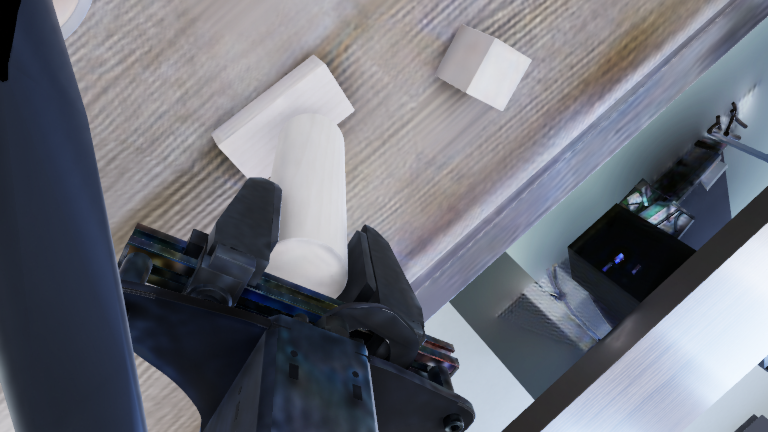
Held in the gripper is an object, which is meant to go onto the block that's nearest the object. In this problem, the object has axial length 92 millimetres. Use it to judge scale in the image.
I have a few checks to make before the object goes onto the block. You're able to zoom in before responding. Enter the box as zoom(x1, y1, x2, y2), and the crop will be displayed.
zoom(240, 0, 620, 380)
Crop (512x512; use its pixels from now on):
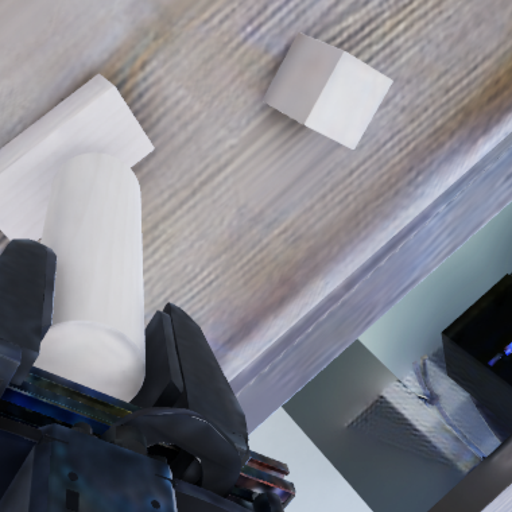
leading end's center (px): (96, 193)
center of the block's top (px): (66, 171)
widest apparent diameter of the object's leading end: 90 px
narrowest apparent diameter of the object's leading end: 79 px
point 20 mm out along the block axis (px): (86, 195)
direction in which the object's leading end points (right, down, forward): [-0.07, -0.56, 0.82]
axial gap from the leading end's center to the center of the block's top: 14.5 mm
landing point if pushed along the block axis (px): (81, 177)
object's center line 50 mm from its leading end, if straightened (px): (157, 264)
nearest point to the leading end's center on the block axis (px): (80, 188)
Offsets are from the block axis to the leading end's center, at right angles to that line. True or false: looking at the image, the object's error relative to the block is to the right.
True
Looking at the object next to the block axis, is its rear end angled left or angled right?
left
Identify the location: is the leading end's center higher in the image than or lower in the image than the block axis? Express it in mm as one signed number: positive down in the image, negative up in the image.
3.0
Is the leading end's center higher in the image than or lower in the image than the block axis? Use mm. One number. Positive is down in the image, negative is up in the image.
3.0
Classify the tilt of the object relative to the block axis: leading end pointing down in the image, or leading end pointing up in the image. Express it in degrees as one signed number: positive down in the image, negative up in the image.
0
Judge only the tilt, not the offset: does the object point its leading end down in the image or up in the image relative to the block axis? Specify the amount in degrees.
0 degrees
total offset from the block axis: 5.9 mm
